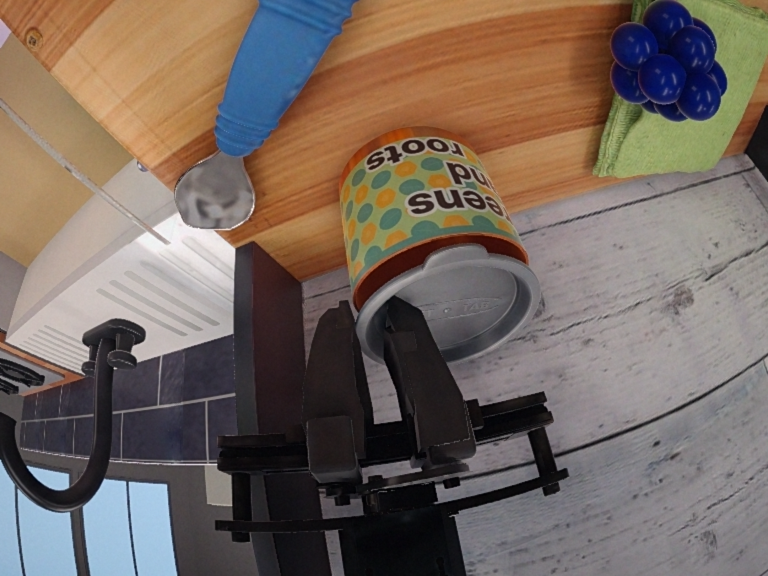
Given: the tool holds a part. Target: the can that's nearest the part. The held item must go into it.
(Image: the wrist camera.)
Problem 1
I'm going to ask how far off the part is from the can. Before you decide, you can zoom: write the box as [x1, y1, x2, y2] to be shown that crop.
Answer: [260, 100, 580, 420]
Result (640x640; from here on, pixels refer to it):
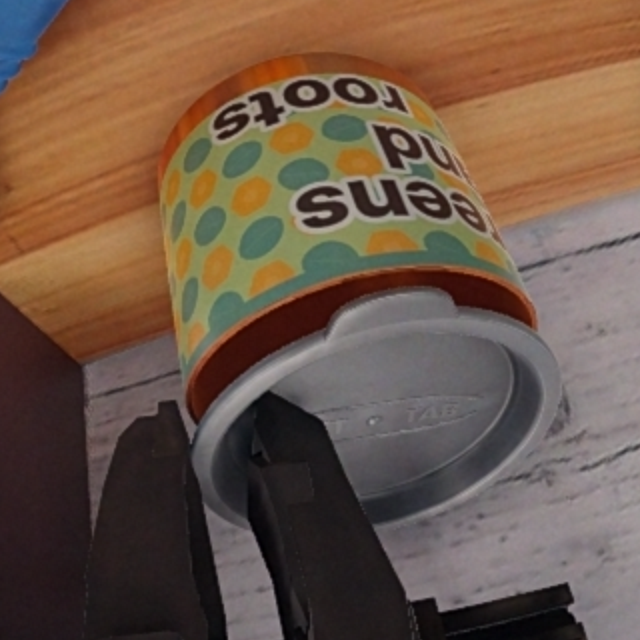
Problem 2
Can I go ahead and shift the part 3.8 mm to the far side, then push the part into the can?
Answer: No. That move goes the wrong way. Swing the part's back end 2 deg left and 9 deg to the far side, pivoting on its leading end. Move the part 3.8 mm to the near side. Then guide it straight in.
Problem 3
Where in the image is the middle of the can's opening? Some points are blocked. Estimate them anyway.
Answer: [366, 381]
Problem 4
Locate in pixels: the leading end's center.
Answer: [373, 419]
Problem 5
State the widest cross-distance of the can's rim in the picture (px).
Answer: 349 px
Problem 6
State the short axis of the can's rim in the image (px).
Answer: 162 px
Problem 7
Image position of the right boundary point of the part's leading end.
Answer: [517, 374]
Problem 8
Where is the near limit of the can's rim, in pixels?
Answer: [339, 282]
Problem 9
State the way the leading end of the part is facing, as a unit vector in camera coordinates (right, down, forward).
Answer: [-0.14, -0.76, 0.63]
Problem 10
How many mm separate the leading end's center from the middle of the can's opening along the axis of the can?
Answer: 5.7 mm
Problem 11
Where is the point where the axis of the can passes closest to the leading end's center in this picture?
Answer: [374, 410]
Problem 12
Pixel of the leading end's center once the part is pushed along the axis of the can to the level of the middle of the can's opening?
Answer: [366, 390]
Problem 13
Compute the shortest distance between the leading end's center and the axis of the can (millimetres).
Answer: 3.8 mm
